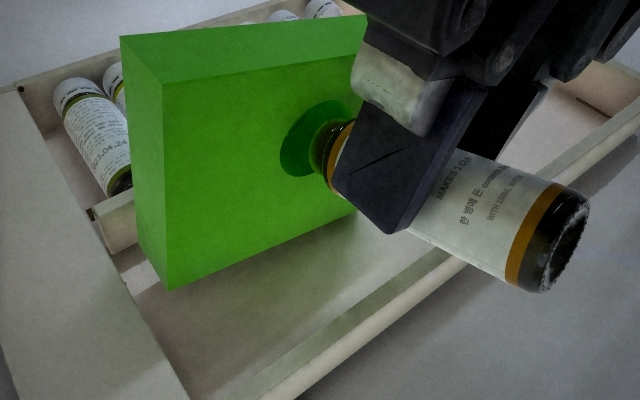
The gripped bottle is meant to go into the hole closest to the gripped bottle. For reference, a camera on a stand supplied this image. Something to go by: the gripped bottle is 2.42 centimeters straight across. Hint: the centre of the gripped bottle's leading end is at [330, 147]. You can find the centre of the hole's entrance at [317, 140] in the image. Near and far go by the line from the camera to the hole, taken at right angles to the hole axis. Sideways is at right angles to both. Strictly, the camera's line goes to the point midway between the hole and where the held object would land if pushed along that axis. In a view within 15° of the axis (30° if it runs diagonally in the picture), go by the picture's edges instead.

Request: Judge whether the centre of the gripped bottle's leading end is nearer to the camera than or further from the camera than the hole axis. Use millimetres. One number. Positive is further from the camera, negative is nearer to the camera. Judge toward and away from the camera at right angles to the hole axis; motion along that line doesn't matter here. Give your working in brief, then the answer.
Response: Leading end at [330, 147], hole at [317, 140]
Gap along the axis ≈ 7.4 mm
Pushed straight in, it lands at [316, 133]
Its miss has a component of 5.2 px nearer to the camera
Scale that way ≈ 1.84 px/mm
Offset = 5.2 / 1.84 = 2.8 mm
Answer: -2.8

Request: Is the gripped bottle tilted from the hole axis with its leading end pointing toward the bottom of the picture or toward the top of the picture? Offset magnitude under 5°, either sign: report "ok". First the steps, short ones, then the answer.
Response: Leading end at [330, 147]
50 mm back along its center line: [479, 210]
If it were straight, that would be at [454, 259]
The difference has a component of 51.0 px toward the top of the picture
At about 4.15 px/mm, that's 51.0 / 4.15 = 12.3 mm
Its rear end leans asin(12.3 / 50) = 14° that way, so its leading end points toward the bottom of the picture
Answer: Down

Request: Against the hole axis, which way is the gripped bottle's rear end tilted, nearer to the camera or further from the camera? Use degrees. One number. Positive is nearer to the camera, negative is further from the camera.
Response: 8
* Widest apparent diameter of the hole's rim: 91 px
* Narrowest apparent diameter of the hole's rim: 53 px
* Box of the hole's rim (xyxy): [279, 99, 352, 176]
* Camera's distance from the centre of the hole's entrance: 14.5 cm
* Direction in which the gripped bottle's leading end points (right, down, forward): [-0.69, -0.38, 0.62]
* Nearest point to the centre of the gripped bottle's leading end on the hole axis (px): [331, 153]
